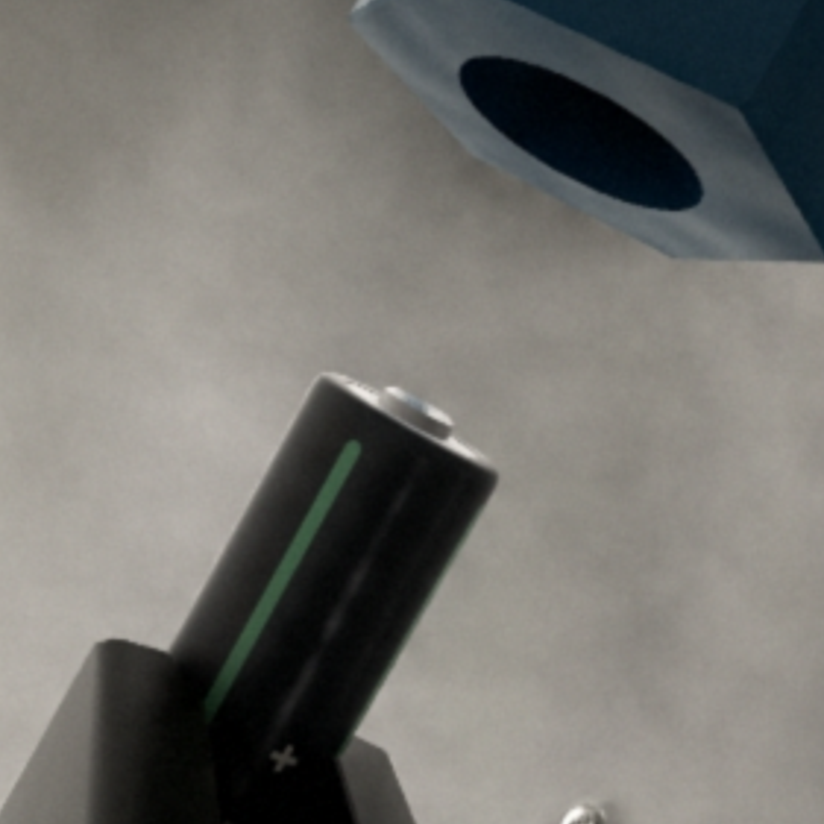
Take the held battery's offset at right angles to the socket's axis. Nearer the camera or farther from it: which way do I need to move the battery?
Nearer the camera.
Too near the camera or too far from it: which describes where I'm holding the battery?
Too far from it.
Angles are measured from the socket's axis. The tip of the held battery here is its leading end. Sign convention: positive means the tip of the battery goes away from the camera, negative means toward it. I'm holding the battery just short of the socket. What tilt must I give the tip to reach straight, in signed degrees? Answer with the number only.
9
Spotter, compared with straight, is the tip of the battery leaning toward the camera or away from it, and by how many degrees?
Toward the camera, 9°
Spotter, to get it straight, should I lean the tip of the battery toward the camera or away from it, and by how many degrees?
Away from the camera, 9°
